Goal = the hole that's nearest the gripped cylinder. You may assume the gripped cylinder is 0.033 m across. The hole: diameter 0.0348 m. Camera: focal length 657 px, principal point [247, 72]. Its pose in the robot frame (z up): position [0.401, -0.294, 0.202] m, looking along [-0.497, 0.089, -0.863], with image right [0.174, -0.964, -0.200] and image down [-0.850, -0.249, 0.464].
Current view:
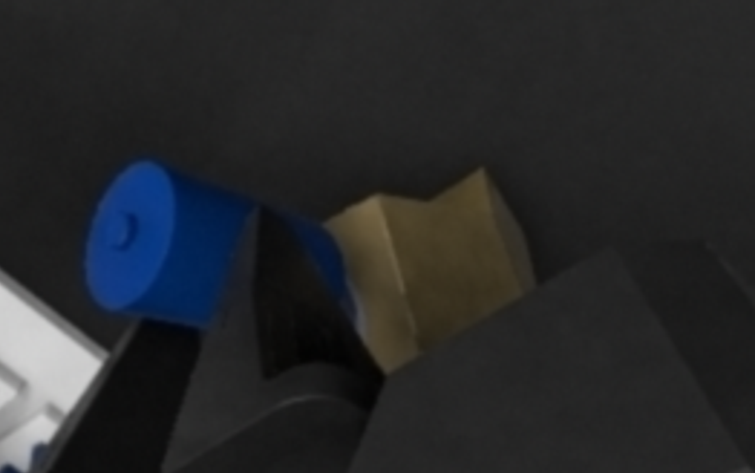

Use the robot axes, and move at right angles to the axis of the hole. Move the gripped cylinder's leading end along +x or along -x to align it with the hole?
-x
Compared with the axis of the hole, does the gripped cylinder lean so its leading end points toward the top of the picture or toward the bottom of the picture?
Down
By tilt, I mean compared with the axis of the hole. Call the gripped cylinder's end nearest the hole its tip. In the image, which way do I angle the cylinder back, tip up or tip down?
Tip up
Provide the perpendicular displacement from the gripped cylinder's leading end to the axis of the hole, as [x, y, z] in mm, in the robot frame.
[-9.9, -1.2, 7.8]
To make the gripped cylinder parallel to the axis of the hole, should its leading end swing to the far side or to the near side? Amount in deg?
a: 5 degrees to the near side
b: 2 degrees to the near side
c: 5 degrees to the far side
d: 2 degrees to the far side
a
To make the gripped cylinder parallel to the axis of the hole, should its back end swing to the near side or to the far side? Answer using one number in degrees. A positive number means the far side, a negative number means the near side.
5
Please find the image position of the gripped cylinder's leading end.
[298, 280]
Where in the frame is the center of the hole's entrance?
[313, 327]
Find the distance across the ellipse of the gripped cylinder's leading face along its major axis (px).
125
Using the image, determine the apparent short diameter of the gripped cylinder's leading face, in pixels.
89
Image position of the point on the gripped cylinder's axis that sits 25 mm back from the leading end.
[233, 262]
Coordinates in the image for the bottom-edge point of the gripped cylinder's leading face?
[293, 345]
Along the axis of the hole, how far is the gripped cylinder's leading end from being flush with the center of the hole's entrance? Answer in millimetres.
8.2 mm
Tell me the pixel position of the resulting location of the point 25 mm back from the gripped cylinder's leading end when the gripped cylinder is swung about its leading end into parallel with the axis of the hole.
[226, 277]
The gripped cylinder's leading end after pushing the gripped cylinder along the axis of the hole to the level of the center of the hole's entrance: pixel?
[320, 281]
